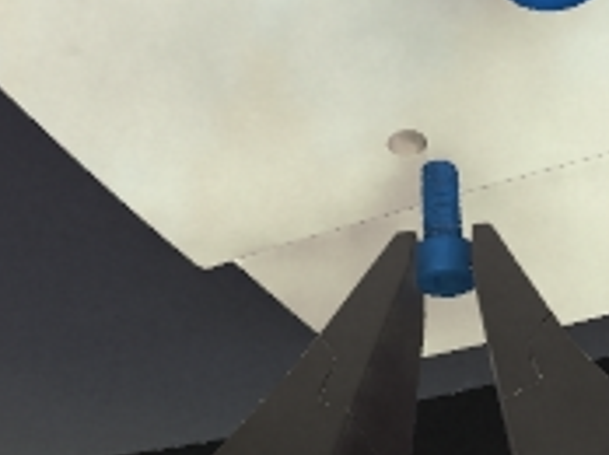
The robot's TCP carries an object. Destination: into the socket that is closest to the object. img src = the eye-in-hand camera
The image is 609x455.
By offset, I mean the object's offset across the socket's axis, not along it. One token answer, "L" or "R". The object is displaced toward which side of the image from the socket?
R
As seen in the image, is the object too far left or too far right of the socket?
Too far right
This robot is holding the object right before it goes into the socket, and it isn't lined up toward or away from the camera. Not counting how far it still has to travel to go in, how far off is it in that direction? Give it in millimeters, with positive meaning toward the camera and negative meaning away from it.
+2.4 mm
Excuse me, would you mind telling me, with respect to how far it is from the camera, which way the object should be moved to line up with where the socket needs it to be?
Farther from the camera
